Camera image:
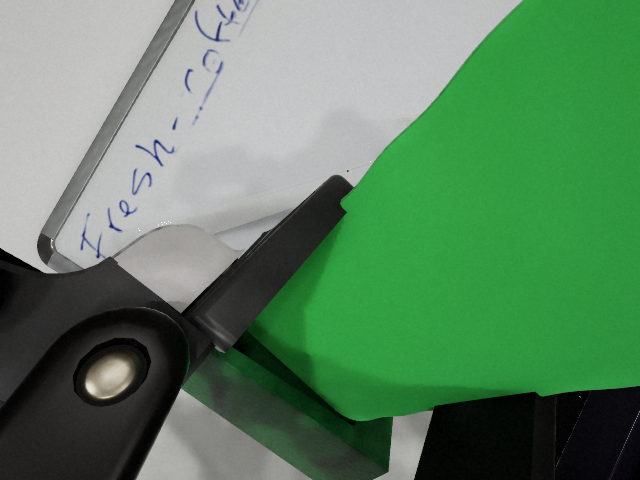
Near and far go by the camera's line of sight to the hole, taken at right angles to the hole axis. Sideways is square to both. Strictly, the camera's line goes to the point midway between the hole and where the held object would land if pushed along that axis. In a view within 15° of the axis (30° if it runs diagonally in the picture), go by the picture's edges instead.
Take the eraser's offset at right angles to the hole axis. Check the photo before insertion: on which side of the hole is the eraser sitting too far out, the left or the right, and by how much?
The left, 1 mm
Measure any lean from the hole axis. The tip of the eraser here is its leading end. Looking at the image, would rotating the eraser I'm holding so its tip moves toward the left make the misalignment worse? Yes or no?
Yes
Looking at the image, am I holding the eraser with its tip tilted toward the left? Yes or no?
Yes
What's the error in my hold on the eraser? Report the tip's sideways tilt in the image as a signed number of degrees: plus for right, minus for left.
-15°
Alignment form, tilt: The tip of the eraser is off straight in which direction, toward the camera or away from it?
The tip is off straight by 6° away from the camera.
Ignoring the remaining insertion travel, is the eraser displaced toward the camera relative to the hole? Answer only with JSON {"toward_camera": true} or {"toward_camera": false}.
{"toward_camera": true}
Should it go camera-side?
No.
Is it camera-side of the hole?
Yes.
